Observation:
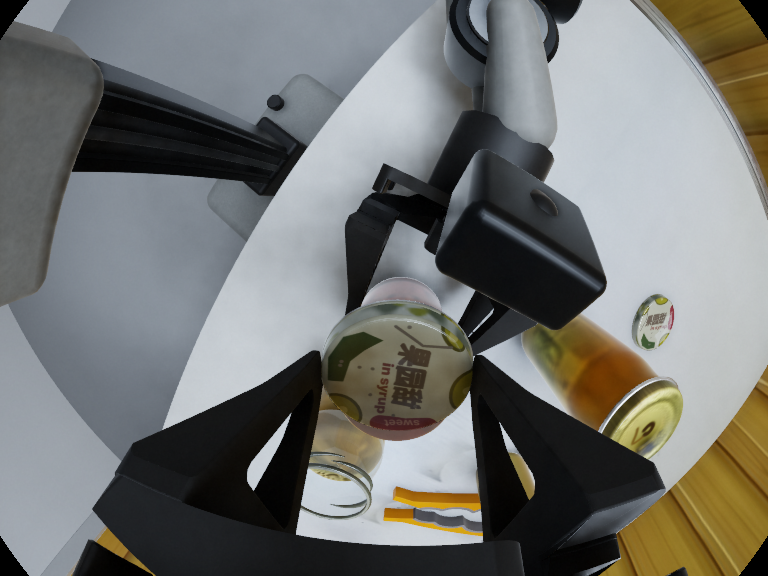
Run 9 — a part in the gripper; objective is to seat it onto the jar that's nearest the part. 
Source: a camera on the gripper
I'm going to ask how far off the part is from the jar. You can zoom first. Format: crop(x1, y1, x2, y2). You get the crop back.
crop(260, 200, 560, 500)
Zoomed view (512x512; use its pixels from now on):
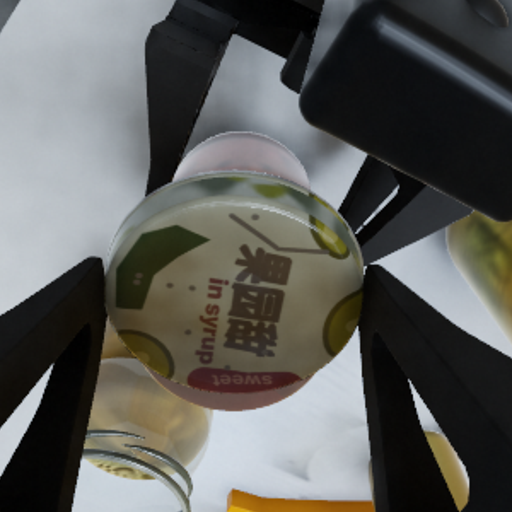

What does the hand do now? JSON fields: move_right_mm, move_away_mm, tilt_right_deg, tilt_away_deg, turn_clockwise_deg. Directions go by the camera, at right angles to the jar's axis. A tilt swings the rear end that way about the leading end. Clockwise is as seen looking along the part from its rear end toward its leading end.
{"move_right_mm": 0.1, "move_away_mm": 23.2, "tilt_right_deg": -1, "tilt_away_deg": -9, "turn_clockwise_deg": 0}

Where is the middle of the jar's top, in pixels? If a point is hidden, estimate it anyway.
[230, 345]

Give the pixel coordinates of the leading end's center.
[234, 284]

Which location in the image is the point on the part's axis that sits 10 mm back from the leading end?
[232, 312]

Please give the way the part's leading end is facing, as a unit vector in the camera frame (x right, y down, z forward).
[0.06, -0.40, 0.91]

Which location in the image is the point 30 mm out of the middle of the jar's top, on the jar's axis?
[224, 423]

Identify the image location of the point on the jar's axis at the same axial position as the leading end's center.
[228, 364]

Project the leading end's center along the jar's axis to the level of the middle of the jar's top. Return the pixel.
[235, 267]
